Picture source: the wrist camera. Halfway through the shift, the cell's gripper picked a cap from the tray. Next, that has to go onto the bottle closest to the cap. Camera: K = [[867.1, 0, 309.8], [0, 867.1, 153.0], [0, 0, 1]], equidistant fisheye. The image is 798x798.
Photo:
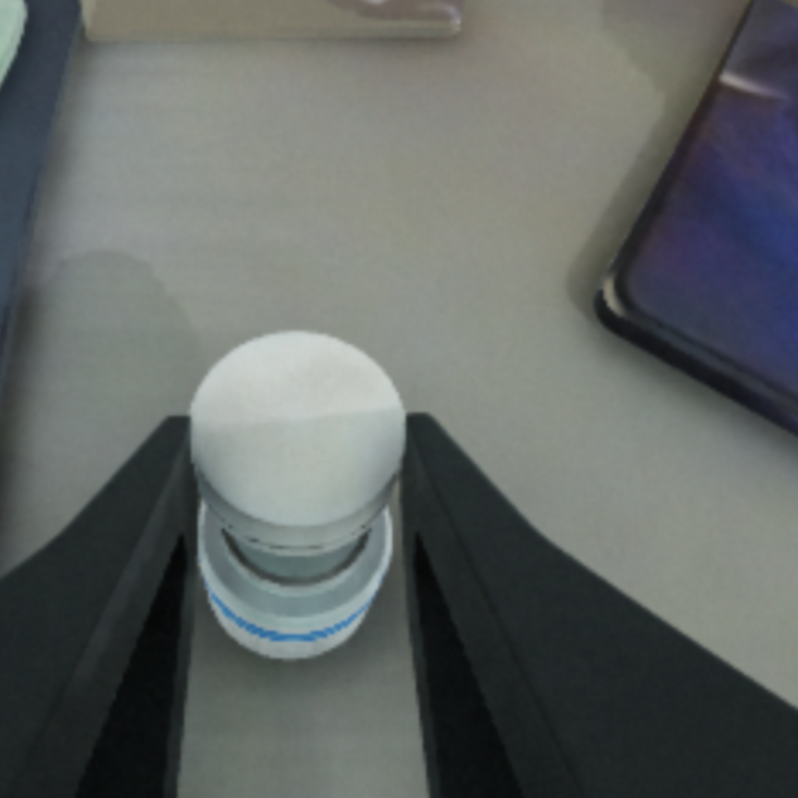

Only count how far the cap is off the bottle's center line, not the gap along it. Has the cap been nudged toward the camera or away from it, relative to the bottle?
Away from it
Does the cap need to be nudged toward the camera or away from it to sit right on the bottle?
Toward it
